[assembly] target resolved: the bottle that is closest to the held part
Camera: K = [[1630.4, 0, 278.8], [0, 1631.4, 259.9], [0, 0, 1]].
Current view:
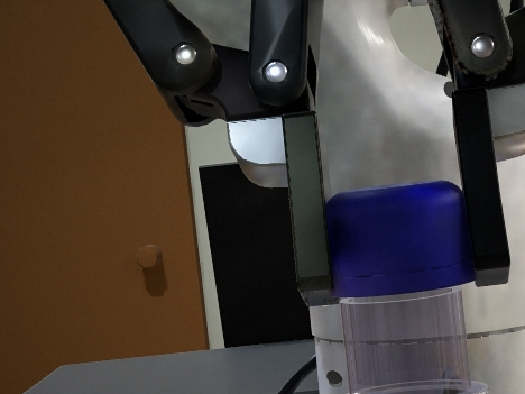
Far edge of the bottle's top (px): [399, 289]
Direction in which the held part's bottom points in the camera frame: [0.12, 0.99, 0.07]
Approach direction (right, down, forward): [0.11, 0.99, 0.07]
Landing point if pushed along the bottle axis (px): [404, 295]
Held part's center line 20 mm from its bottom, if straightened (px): [392, 189]
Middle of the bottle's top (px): [400, 295]
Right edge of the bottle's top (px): [462, 288]
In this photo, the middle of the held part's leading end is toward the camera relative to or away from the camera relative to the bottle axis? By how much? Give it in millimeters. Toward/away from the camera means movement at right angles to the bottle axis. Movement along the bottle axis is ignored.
Hard to tell from this view: probably between 8.0 mm toward and 3.0 mm away. I'd look again from closer, or from another side.
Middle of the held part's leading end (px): [403, 287]
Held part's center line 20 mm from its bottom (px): [392, 189]
